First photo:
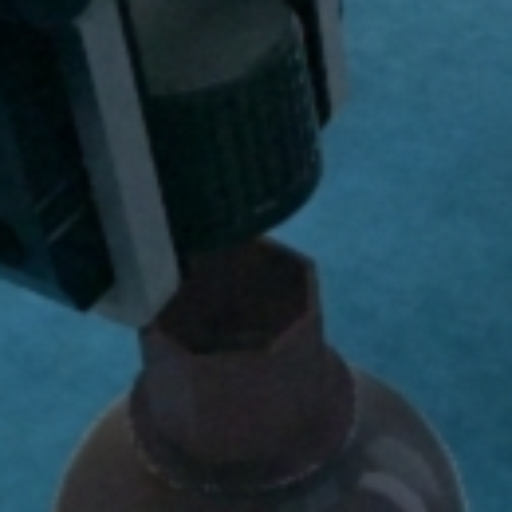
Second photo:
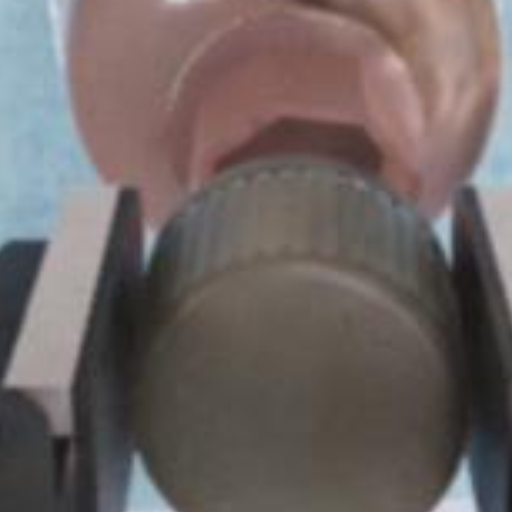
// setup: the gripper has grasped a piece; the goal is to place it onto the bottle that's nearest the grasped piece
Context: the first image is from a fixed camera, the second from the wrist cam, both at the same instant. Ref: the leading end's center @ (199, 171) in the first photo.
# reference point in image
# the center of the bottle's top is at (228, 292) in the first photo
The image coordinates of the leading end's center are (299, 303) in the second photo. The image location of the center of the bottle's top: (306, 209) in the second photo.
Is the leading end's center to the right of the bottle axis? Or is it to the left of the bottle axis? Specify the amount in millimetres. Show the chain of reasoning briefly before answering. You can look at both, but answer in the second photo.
Leading end at (299, 303), bottle at (306, 209)
Gap along the axis ≈ 19.7 mm
Pushed straight on, it lands at (285, 205)
Its miss has a component of 20.2 px to the left
Scale that way ≈ 9.43 px/mm
Offset = 20.2 / 9.43 = 2.1 mm
So: 2.1 mm left

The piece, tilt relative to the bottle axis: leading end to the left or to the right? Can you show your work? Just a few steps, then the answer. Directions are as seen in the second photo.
Leading end at (299, 303)
10 mm back along its center line: (299, 359)
If it were straight, that would be at (307, 362)
The difference has a component of 7.7 px to the left
At about 11.25 px/mm, that's 7.7 / 11.25 = 0.7 mm
Its tail end leans asin(0.7 / 10) = 4° that way, so its leading end points to the right
So: Right
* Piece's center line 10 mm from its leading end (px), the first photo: (184, 102)
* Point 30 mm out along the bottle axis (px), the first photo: (204, 90)
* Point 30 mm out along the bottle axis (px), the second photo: (333, 368)
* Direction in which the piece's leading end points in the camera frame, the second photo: [0.02, -0.26, 0.96]
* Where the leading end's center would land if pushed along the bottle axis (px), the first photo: (215, 301)
